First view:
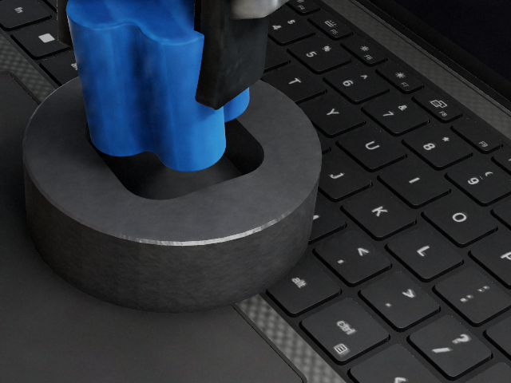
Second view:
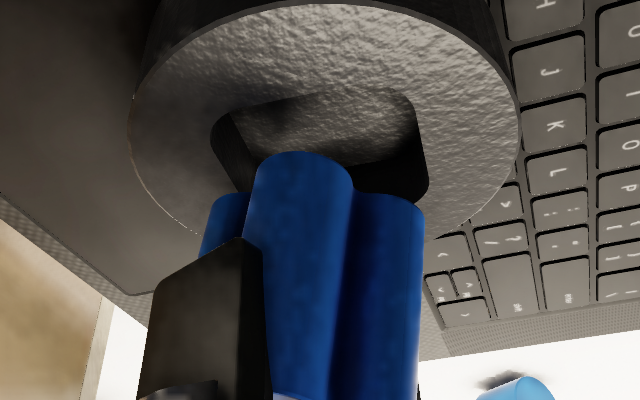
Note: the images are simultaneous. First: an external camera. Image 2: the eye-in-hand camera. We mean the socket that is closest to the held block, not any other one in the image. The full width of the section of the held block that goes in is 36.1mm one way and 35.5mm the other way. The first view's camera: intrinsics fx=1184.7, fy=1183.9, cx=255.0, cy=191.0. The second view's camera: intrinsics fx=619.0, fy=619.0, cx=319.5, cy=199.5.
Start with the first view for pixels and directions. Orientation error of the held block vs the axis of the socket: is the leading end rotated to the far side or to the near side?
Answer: far side
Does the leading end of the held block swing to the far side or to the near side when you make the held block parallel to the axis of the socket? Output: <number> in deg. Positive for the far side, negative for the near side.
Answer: -6.1
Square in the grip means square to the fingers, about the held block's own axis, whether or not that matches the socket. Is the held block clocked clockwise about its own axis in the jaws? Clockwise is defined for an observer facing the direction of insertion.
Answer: no
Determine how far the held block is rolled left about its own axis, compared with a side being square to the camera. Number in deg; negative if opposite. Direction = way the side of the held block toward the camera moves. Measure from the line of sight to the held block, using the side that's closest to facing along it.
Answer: 26.1
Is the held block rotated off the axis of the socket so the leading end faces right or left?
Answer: right
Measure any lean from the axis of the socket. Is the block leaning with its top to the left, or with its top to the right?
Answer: Top to the left
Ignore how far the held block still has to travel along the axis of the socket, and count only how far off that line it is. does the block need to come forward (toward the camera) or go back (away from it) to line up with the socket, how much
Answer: back, 3 mm
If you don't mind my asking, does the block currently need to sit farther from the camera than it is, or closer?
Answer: farther
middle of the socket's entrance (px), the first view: (174, 141)
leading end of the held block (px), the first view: (171, 116)
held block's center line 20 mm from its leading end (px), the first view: (164, 57)
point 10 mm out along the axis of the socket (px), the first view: (175, 111)
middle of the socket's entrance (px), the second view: (324, 165)
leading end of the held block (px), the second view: (315, 216)
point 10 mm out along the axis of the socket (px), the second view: (325, 204)
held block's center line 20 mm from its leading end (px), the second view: (301, 309)
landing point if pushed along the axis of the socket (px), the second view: (314, 174)
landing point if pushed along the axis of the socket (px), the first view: (169, 149)
